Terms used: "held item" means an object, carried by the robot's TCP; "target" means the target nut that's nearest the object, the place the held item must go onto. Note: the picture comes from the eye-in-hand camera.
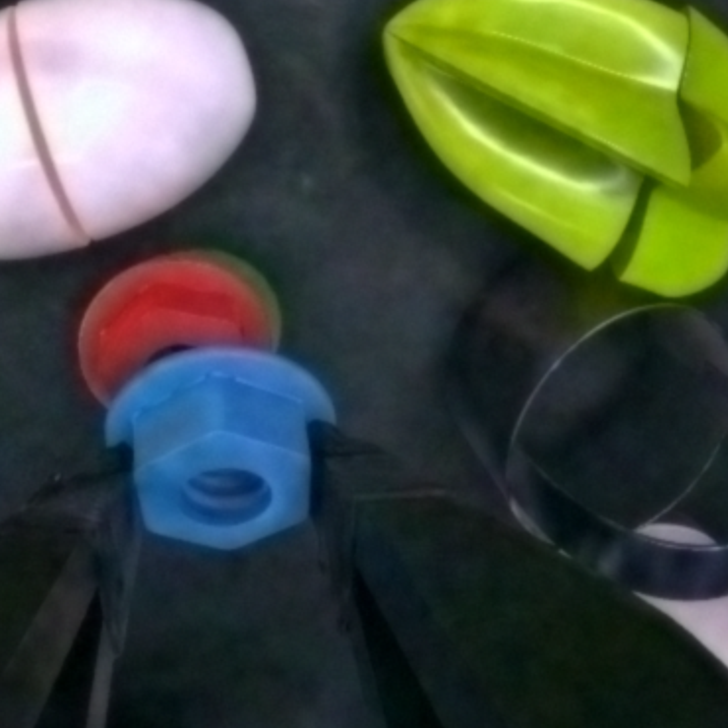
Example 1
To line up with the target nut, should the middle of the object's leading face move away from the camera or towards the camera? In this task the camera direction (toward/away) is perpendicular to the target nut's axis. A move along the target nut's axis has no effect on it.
Towards
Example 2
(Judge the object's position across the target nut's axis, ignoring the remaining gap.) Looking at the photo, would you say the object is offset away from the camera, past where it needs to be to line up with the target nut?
Yes
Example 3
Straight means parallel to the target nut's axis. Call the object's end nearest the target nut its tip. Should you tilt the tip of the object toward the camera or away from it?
away
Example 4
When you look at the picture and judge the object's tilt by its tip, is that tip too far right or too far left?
The tip is too far right.
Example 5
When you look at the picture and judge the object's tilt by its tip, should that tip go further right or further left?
The tip should go further left.
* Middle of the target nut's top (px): (180, 381)
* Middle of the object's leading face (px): (220, 429)
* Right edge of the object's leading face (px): (334, 417)
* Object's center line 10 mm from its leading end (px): (223, 481)
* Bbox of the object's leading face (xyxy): [105, 341, 334, 498]
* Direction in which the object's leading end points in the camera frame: [-0.02, -0.72, 0.70]
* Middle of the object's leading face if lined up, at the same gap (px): (185, 421)
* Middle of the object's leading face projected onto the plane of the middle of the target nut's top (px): (212, 388)
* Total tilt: 15°
